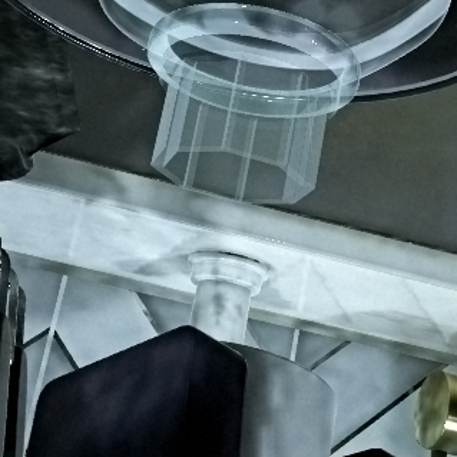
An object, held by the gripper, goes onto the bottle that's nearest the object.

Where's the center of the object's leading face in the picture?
(225, 386)
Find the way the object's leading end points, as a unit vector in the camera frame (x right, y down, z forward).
[0.16, -0.81, 0.57]
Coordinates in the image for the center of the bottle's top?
(231, 177)
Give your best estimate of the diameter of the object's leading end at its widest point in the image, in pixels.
227 px
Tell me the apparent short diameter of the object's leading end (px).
85 px
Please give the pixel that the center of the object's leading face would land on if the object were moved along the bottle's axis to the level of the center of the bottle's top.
(261, 183)
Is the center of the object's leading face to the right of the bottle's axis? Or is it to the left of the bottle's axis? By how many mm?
Right, 3 mm
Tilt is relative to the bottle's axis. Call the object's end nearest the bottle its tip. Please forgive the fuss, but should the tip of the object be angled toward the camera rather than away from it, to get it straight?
Yes
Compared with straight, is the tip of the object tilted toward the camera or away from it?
The tip is tilted 12° away from the camera.
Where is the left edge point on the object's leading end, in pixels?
(113, 365)
